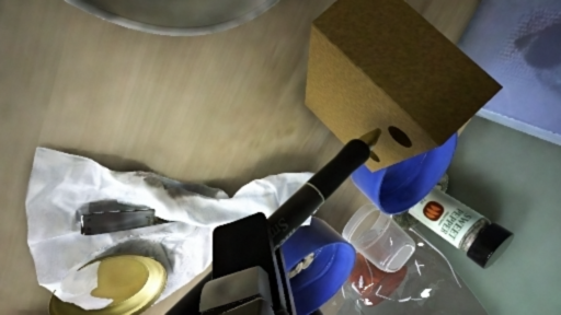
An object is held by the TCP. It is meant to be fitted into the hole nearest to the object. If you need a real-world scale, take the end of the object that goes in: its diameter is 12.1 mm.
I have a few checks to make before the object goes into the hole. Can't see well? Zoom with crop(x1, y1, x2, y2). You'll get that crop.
crop(300, 70, 430, 200)
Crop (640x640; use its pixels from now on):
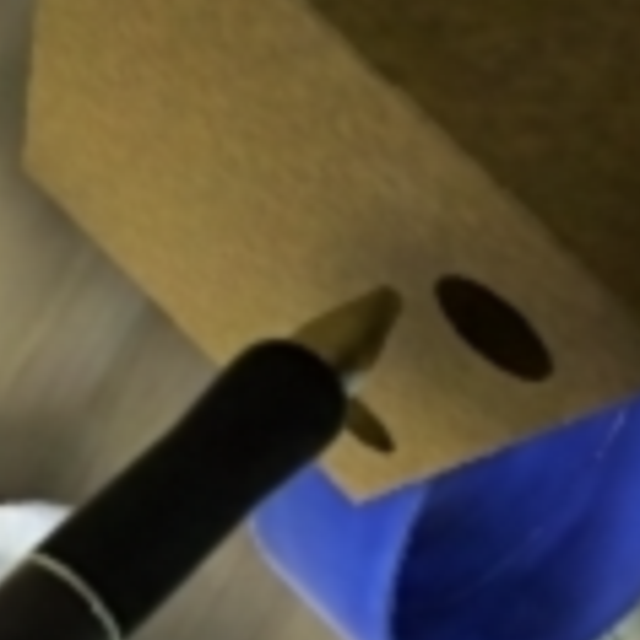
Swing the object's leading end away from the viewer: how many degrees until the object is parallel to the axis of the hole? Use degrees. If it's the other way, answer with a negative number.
-16.3
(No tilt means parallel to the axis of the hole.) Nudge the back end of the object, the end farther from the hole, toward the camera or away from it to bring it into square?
Away from it
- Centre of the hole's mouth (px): (492, 328)
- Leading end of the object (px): (392, 296)
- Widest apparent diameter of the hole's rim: 148 px
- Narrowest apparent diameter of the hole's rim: 58 px
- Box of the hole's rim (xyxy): [435, 275, 552, 381]
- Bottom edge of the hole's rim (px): (546, 379)
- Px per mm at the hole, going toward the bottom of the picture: 10.5
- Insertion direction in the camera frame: [0.74, -0.67, 0.06]
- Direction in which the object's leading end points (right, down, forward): [0.72, -0.61, 0.34]
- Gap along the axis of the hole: 5.3 mm
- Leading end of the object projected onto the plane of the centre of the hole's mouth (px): (430, 260)
